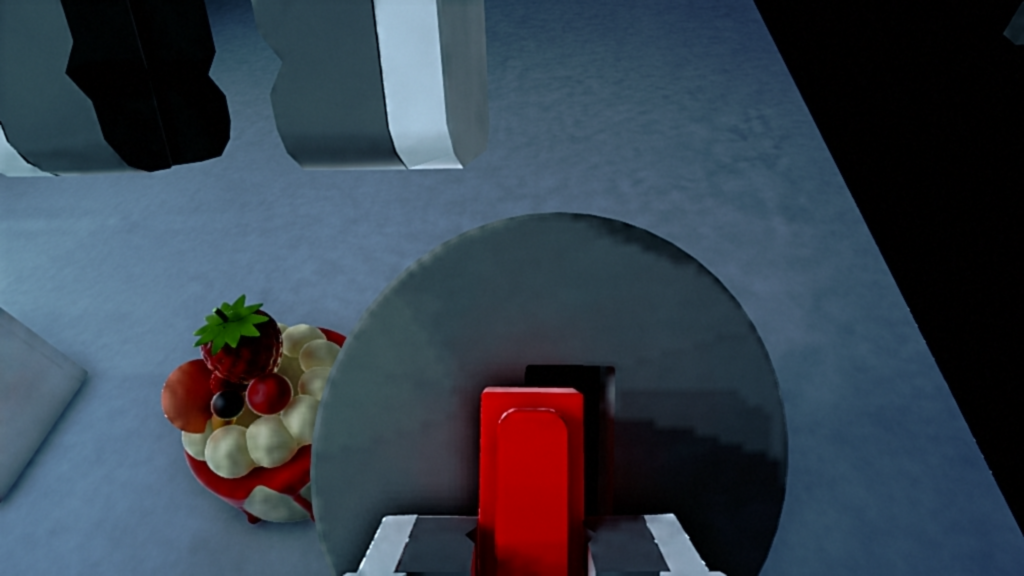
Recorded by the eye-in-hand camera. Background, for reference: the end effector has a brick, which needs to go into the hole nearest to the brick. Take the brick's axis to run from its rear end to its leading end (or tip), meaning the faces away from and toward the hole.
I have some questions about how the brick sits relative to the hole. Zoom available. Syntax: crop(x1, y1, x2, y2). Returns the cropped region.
crop(380, 226, 730, 576)
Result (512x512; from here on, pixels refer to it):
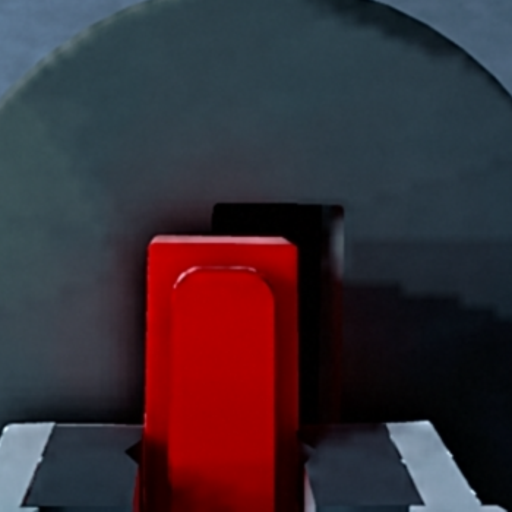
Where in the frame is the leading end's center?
(218, 374)
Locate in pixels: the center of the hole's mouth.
(276, 336)
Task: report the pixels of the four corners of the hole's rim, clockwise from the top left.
(213, 202), (344, 204), (339, 470), (204, 475)
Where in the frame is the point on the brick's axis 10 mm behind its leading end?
(221, 396)
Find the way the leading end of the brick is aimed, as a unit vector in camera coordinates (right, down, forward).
[0.00, 0.13, 0.99]
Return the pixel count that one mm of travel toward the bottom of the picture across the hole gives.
8.3
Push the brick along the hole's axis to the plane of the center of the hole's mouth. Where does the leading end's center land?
(214, 367)
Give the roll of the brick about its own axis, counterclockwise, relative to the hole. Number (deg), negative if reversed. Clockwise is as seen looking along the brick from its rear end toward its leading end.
1
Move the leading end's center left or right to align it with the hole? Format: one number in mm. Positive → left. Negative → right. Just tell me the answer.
-8
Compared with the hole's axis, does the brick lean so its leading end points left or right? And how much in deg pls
Right, 10 degrees
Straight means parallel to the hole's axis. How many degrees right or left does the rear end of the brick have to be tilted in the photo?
10° right.
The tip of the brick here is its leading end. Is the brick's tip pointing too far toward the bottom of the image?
Yes
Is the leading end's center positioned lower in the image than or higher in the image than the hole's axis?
Lower
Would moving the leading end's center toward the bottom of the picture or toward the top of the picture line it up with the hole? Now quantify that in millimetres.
Up, 3 mm
